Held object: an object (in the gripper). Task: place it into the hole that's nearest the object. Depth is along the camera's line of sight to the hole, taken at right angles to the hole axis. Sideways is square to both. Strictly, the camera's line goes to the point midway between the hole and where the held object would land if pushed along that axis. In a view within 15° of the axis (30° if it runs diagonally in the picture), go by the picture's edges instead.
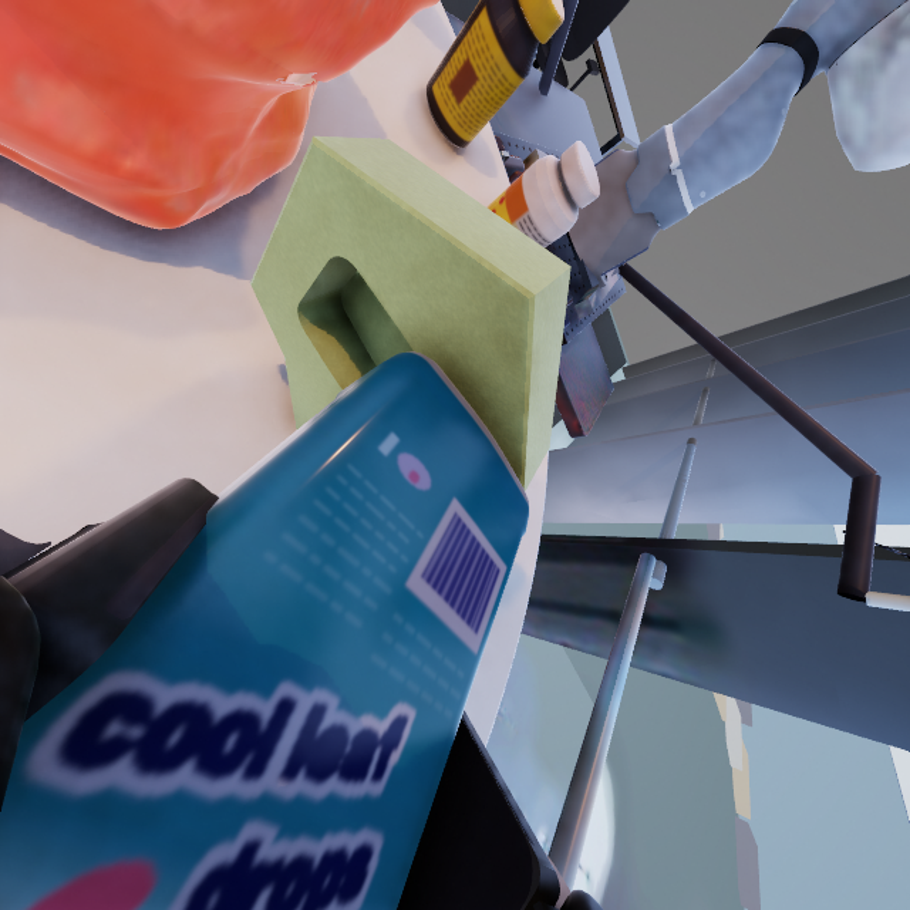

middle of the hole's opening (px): x=380, y=385
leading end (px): x=449, y=443
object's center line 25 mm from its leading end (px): x=405, y=507
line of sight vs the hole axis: 53°
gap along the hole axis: 3.7 mm
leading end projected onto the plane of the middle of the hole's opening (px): x=455, y=436
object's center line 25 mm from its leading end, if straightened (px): x=395, y=501
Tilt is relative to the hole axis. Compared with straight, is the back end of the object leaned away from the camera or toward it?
Toward the camera
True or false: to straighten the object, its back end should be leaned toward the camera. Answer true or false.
false
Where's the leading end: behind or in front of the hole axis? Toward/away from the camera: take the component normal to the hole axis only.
in front
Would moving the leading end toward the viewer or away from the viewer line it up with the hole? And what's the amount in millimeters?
11.3 mm away
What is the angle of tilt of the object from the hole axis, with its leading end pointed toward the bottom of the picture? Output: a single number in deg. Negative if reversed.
-6
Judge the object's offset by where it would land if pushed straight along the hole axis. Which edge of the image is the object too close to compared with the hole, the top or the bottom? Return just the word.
bottom
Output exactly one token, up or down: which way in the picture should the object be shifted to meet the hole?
up
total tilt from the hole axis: 7°
